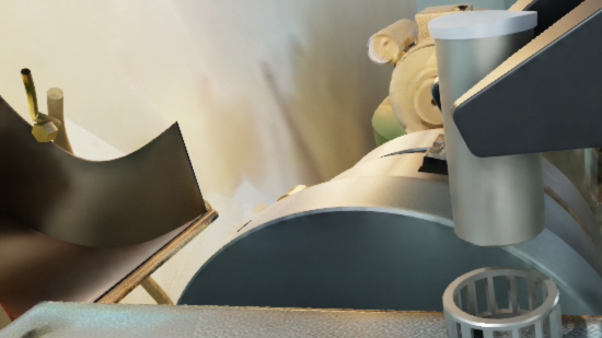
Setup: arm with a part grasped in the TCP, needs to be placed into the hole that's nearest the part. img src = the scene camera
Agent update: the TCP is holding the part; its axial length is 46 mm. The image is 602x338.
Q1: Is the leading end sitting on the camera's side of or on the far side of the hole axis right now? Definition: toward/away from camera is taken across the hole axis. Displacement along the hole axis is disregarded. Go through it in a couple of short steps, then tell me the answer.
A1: Leading end at (500, 228), hole at (500, 292)
Gap along the axis ≈ 11.5 mm
Pushed straight in, it lands at (504, 274)
Its miss has a component of 17.6 px away from the camera
Scale that way ≈ 2.31 px/mm
Offset = 17.6 / 2.31 = 7.6 mm
Answer: far side
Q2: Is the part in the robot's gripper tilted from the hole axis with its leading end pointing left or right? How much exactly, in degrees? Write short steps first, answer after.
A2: Leading end at (500, 228)
30 mm back along its center line: (488, 93)
If it were straight, that would be at (487, 94)
The difference has a component of 0.7 px right
At about 4.94 px/mm, that's 0.7 / 4.94 = 0.1 mm
Its back end leans asin(0.1 / 30) = 0° that way
Answer: 0°
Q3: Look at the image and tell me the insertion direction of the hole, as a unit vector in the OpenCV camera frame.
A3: [0.12, 0.94, 0.33]
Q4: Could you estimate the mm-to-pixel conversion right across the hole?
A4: 4.7
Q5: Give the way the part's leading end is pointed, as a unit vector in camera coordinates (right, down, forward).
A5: [0.11, 0.94, 0.31]
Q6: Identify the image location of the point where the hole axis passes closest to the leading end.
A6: (495, 244)
